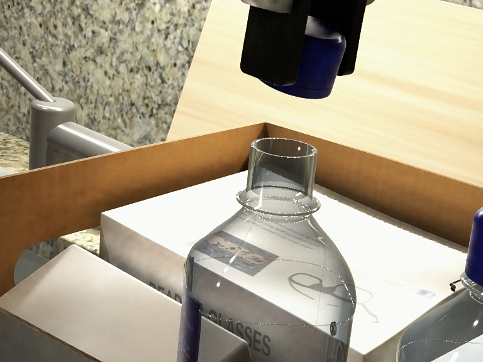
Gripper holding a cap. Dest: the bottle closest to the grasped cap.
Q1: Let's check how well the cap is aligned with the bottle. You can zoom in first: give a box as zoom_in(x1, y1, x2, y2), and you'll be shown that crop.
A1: zoom_in(170, 0, 370, 200)
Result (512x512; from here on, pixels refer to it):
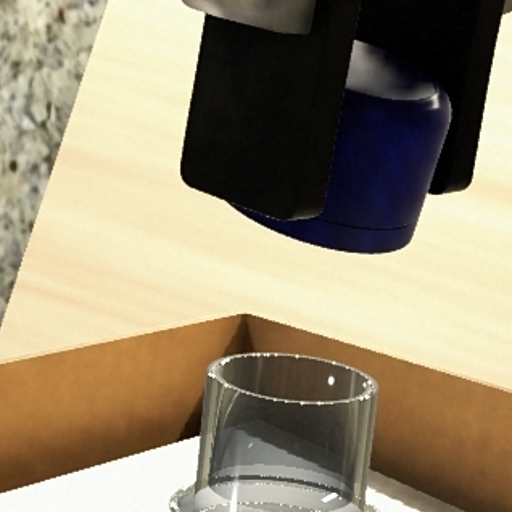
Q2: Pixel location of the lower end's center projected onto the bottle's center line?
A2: (311, 213)
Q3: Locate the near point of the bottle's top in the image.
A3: (289, 404)
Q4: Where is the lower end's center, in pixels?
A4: (311, 206)
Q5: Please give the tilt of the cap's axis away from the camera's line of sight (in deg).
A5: 69.8 degrees
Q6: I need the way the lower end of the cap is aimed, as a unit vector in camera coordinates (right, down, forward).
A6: [-0.28, 0.86, 0.42]
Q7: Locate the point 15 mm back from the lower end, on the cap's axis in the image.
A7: (342, 112)
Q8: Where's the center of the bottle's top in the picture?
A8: (292, 378)
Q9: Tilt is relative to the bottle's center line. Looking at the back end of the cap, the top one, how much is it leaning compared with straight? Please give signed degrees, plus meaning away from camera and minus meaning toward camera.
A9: -6.9°
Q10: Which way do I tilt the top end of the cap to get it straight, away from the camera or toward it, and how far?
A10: Away from the camera, 6.9 degrees
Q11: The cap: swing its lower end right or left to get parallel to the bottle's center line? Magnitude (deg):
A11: right, 11.1 degrees
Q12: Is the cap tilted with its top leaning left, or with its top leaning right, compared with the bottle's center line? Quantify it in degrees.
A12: right, 11.1 degrees
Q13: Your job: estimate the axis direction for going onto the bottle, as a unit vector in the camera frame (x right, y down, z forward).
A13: [-0.10, 0.94, 0.31]
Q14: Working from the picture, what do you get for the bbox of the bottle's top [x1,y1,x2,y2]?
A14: [206, 352, 379, 405]
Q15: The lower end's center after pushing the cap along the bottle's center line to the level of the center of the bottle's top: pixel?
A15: (293, 370)
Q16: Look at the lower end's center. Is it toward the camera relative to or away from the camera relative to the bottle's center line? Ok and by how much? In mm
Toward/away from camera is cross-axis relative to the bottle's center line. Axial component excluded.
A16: away, 4.0 mm
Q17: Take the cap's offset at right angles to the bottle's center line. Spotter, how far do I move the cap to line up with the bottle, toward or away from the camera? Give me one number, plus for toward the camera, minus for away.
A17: +4.0 mm
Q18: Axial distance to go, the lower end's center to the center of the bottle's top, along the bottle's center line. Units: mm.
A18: 24.9 mm
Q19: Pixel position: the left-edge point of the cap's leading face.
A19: (210, 176)
